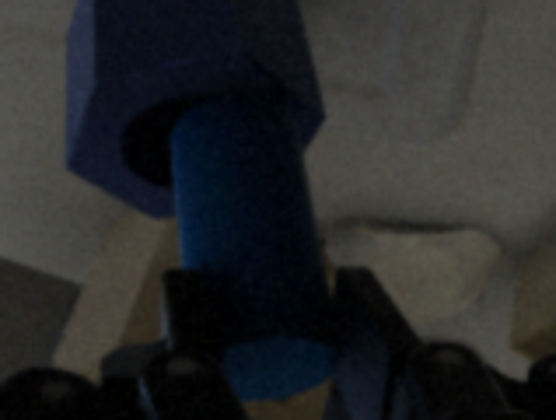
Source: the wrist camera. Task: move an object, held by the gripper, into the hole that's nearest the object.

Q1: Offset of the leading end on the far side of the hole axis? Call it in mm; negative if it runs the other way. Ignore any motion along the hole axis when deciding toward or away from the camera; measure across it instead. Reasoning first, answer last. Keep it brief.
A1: Leading end at (233, 135), hole at (193, 145)
Gap along the axis ≈ 1.8 mm
Pushed straight in, it lands at (233, 129)
Its miss has a component of 10.8 px nearer to the camera
Scale that way ≈ 2.78 px/mm
Offset = 10.8 / 2.78 = 3.9 mm
Final answer: -3.9
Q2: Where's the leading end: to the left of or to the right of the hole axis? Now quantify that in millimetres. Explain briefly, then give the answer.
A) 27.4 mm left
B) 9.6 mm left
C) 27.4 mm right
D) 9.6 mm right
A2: Leading end at (233, 135), hole at (193, 145)
Gap along the axis ≈ 1.8 mm
Pushed straight in, it lands at (233, 129)
Its miss has a component of 41.2 px to the right
Scale that way ≈ 4.3 px/mm
Offset = 41.2 / 4.3 = 9.6 mm
Final answer: D
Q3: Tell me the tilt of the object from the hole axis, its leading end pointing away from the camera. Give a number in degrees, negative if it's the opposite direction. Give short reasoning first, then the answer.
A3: If it were straight, the object would be seen about 50° from end-on
It's seen about 51° from end-on
Its tail end leans 51 - 50 = 1° further from the camera, so its leading end points nearer to the camera
Final answer: -1
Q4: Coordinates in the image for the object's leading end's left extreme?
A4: (170, 143)
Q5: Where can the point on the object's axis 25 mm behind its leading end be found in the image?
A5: (247, 226)
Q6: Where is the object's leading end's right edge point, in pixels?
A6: (297, 128)
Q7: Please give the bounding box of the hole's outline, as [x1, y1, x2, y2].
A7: [120, 95, 265, 189]
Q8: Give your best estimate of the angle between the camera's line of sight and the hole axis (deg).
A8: 50 degrees
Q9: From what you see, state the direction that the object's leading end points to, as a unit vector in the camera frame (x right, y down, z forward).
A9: [-0.04, -0.82, 0.56]
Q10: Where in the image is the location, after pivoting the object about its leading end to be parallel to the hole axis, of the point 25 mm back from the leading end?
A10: (246, 225)
